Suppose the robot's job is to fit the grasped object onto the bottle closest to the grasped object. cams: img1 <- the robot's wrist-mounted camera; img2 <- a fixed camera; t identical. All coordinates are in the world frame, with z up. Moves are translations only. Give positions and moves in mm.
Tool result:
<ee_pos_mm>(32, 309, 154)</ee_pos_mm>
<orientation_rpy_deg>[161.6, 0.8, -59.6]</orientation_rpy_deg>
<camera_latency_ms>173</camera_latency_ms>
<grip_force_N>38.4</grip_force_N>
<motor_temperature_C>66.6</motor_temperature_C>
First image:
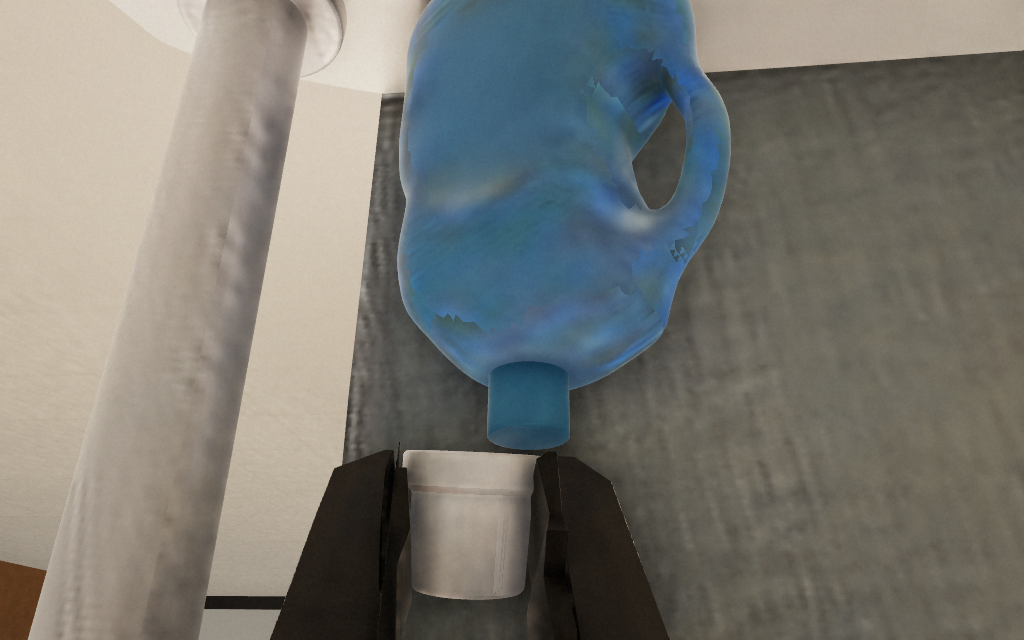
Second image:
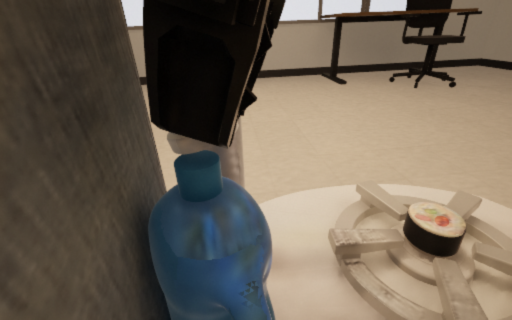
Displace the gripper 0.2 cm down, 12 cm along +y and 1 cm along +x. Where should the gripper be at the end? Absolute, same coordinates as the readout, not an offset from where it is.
(42, 429, 152)
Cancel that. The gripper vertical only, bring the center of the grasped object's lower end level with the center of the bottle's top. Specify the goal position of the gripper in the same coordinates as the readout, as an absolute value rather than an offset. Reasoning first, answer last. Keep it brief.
Now at (32, 309, 154)
Move by (0, 0, -4)
x: 32 + 0 = 32
y: 309 + 0 = 309
z: 154 - 4 = 150
Final answer: (32, 309, 150)
